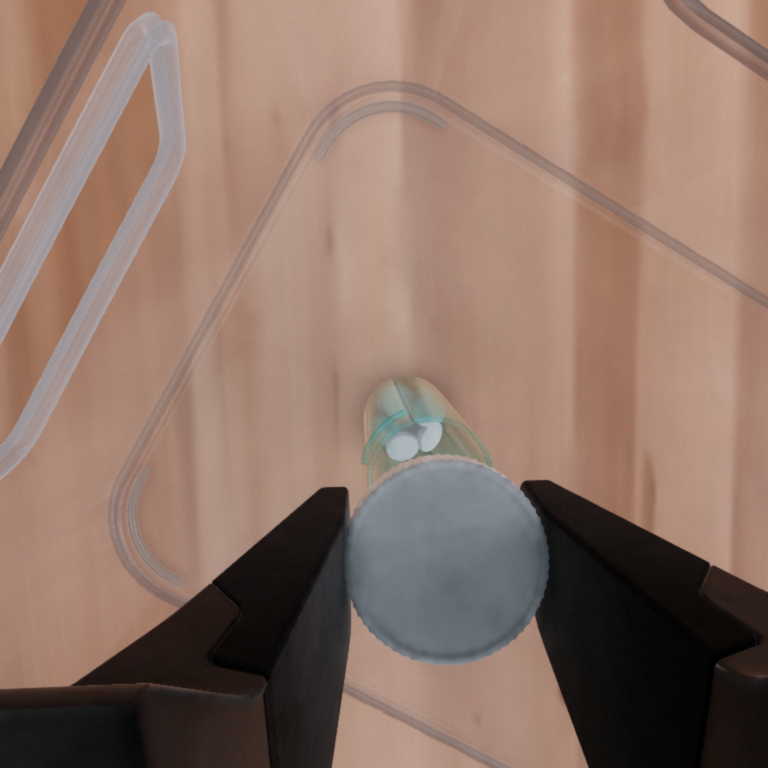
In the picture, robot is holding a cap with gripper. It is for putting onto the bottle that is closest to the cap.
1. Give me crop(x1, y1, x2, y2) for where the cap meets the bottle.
crop(260, 320, 620, 680)
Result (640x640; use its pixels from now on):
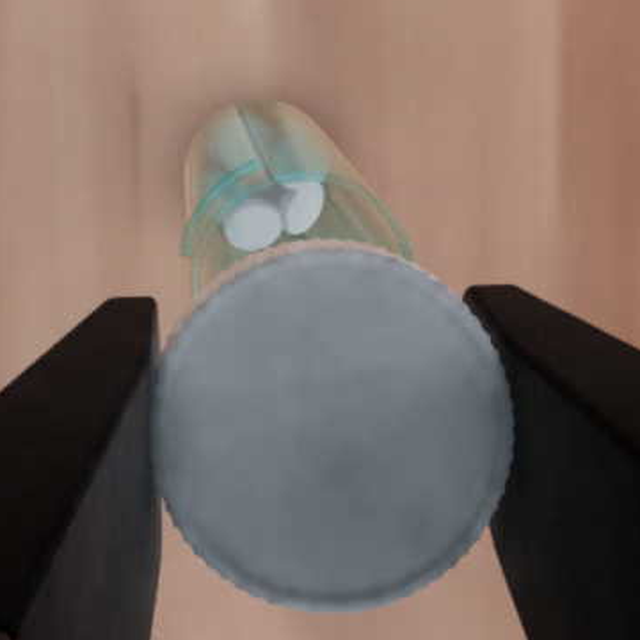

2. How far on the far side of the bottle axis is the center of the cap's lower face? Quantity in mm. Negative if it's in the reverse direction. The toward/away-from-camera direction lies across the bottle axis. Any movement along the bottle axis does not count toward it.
+0.3

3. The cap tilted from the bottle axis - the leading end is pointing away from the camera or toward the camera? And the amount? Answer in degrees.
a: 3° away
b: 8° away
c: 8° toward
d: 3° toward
b

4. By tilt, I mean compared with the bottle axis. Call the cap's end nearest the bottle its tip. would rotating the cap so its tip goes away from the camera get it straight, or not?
no

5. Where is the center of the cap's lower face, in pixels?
(323, 410)

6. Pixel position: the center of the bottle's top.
(303, 283)

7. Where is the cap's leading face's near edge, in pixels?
(263, 247)

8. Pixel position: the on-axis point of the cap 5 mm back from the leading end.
(330, 426)

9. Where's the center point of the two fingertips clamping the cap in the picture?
(309, 357)

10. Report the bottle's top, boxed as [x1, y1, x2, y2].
[190, 172, 416, 392]

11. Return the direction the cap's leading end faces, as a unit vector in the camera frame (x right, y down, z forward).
[-0.01, 0.00, 1.00]

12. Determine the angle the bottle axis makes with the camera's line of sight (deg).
17°

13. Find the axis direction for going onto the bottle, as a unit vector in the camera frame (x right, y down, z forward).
[-0.04, -0.14, 0.99]

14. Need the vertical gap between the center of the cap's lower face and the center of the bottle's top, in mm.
32.4 mm

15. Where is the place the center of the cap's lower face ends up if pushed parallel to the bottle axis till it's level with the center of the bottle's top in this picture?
(284, 293)
